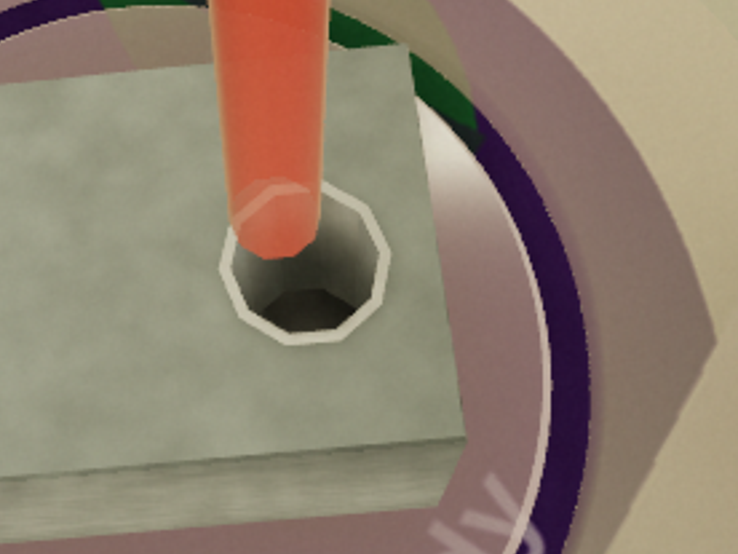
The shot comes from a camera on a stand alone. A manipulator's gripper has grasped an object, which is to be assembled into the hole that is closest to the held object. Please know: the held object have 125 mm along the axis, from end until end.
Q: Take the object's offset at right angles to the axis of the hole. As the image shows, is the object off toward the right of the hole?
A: No
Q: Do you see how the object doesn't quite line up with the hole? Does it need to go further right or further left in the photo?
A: It needs to go further right.
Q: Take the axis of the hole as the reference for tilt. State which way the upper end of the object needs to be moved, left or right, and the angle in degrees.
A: Left, 2 degrees
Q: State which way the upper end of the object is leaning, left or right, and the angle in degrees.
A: Right, 2 degrees
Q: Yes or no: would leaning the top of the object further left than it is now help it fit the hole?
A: yes
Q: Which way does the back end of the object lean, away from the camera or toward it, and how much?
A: Away from the camera, 4 degrees.
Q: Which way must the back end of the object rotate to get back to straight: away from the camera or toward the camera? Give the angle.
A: Toward the camera, 4°
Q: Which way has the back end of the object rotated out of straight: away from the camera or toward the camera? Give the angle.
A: Away from the camera, 4°
